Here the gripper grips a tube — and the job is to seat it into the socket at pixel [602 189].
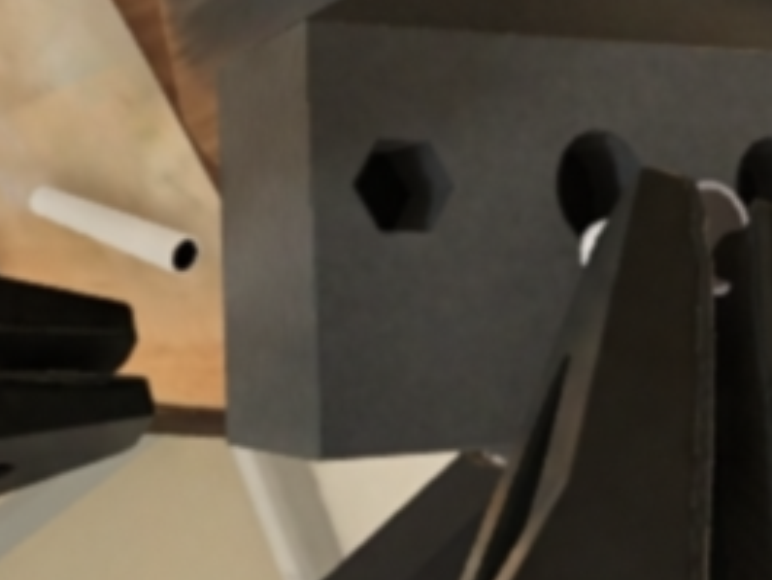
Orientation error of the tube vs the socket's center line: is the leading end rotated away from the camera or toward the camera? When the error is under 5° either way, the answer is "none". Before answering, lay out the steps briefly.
Leading end at [603, 254]
30 mm back along its center line: [677, 243]
If it were straight, that would be at [762, 238]
The difference has a component of 78.8 px toward the camera
At about 10.41 px/mm, that's 78.8 / 10.41 = 7.6 mm
Its tail end leans asin(7.6 / 30) = 15° that way, so its leading end points away from the camera
=> away
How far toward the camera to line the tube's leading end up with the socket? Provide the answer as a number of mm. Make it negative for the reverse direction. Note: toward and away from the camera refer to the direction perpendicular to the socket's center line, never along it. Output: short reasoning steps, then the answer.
Leading end at [603, 254], socket at [602, 189]
Gap along the axis ≈ 8.8 mm
Pushed straight in, it lands at [565, 258]
Its miss has a component of 46.3 px toward the camera
Scale that way ≈ 8.71 px/mm
Offset = 46.3 / 8.71 = 5.3 mm
=> -5.3
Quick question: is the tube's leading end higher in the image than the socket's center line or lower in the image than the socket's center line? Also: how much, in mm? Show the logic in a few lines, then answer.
Leading end at [603, 254], socket at [602, 189]
Gap along the axis ≈ 8.8 mm
Pushed straight in, it lands at [565, 258]
Its miss has a component of 63.7 px down in the image
Scale that way ≈ 9.65 px/mm
Offset = 63.7 / 9.65 = 6.6 mm
=> lower, 6.6 mm
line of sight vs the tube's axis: 12°
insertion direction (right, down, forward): [-0.53, 0.02, 0.85]
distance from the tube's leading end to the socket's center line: 8.5 mm
